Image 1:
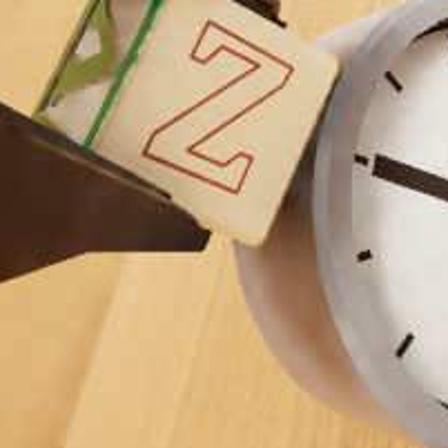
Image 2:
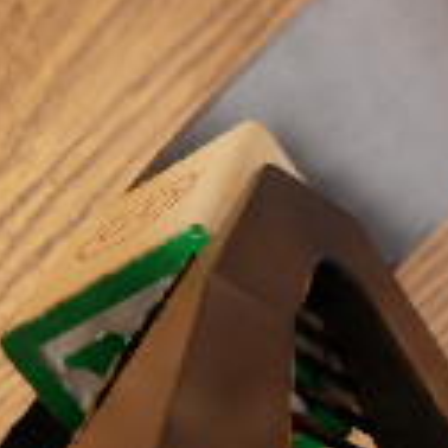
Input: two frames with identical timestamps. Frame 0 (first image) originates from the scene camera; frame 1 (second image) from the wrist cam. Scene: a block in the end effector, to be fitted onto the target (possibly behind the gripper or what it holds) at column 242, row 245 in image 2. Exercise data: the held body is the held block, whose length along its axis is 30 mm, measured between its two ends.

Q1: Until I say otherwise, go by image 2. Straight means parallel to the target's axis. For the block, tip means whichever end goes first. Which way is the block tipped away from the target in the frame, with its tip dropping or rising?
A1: rising
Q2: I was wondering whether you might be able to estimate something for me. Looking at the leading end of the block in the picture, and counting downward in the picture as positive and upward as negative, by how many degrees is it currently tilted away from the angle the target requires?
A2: -6°
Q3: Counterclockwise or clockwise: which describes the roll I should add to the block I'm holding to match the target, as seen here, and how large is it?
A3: Counterclockwise, 15°.
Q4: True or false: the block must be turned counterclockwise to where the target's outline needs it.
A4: True
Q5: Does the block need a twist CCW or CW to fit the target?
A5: It needs a 15° twist CCW.
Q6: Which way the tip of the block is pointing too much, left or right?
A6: It points too much to the left.
